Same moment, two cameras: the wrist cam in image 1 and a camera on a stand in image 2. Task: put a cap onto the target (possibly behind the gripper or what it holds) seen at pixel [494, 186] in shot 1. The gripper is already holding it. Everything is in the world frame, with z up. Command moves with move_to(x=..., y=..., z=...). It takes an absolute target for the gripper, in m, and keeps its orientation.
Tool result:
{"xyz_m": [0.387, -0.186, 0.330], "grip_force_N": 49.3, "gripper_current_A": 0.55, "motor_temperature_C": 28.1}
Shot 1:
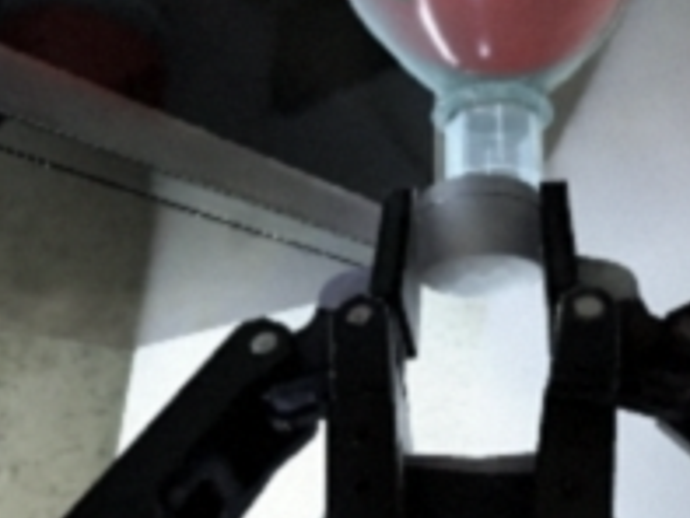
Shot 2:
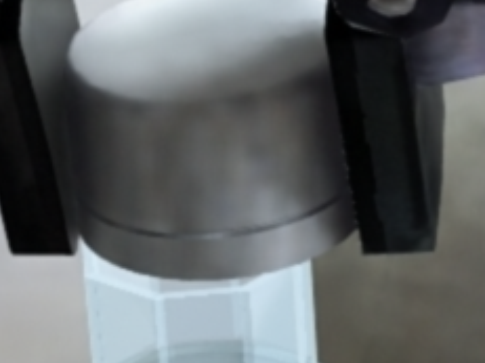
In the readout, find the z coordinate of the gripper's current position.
0.330 m
